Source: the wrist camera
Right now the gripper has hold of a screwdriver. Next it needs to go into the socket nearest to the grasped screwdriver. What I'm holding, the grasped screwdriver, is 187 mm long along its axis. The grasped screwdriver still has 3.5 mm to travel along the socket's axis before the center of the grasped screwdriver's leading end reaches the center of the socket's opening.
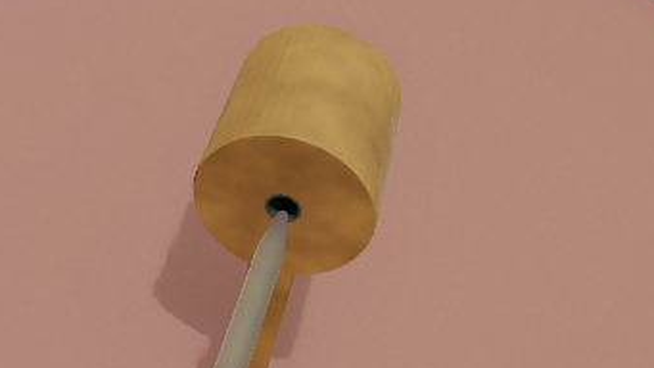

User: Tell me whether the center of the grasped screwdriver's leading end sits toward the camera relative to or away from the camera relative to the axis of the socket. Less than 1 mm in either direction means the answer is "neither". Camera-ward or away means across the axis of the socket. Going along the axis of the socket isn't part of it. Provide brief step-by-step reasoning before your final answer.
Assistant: Leading end at [283, 214], socket at [282, 208]
Gap along the axis ≈ 3.5 mm
Pushed straight in, it lands at [288, 198]
Its miss has a component of 10.6 px toward the camera
Scale that way ≈ 4.7 px/mm
Offset = 10.6 / 4.7 = 2.3 mm
Answer: Toward
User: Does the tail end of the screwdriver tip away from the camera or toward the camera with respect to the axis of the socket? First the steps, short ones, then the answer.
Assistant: Leading end at [283, 214]
20 mm back along its center line: [248, 316]
If it were straight, that would be at [250, 314]
The difference has a component of 2.6 px away from the camera
At about 4.85 px/mm, that's 2.6 / 4.85 = 0.5 mm
Its tail end leans asin(0.5 / 20) = 1° that way, so its leading end points toward the camera
Answer: Away
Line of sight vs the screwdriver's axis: 46 degrees
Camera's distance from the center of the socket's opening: 16.7 cm
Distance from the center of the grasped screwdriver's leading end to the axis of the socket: 2.3 mm
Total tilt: 2 degrees
